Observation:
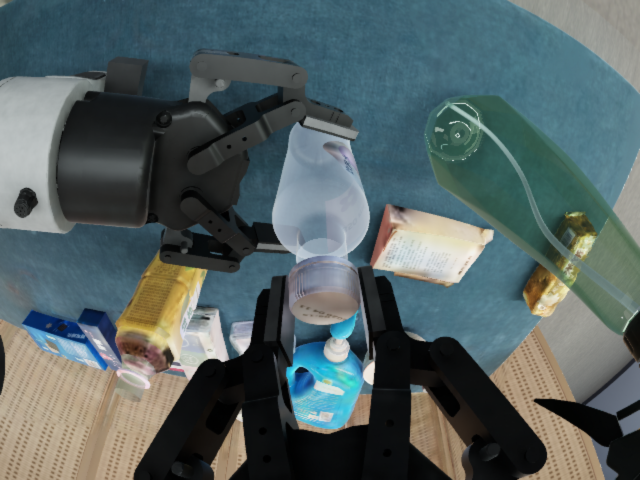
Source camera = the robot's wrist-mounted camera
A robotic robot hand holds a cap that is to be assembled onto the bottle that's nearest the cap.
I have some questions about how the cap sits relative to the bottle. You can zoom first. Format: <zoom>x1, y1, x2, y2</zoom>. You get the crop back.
<zoom>250, 200, 390, 340</zoom>
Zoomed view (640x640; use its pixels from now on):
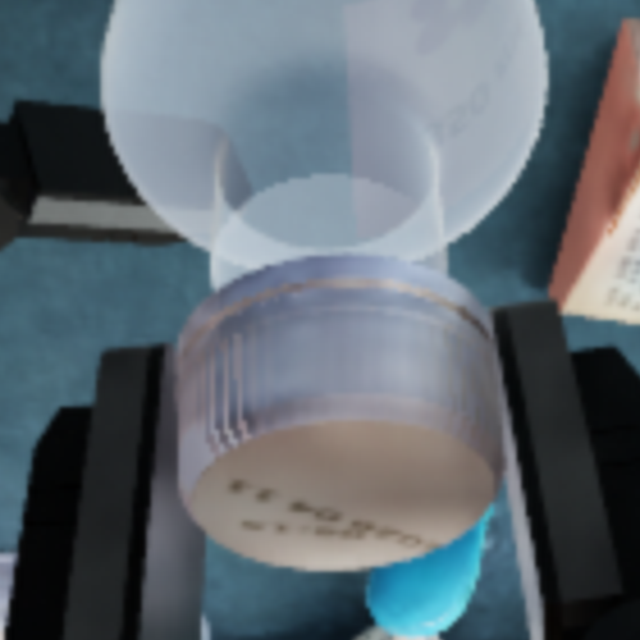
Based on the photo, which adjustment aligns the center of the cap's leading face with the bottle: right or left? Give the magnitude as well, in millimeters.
0.4 mm left
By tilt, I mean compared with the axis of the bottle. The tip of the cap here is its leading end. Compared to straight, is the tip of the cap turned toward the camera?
Yes
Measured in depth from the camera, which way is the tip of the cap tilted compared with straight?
Toward the camera
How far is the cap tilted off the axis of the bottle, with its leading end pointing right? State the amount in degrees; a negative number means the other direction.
-1
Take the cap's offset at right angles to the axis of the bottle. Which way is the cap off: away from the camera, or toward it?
away
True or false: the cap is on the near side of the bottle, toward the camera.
False
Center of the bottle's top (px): (328, 270)
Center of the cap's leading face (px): (335, 354)
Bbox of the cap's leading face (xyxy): [177, 252, 492, 438]
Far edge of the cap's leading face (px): (337, 438)
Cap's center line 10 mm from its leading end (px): (341, 435)
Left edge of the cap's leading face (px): (177, 362)
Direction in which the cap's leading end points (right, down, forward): [-0.05, -0.73, 0.68]
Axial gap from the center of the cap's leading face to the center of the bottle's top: 7.7 mm
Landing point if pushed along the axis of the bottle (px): (333, 305)
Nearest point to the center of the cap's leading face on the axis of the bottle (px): (330, 319)
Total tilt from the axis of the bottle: 11°
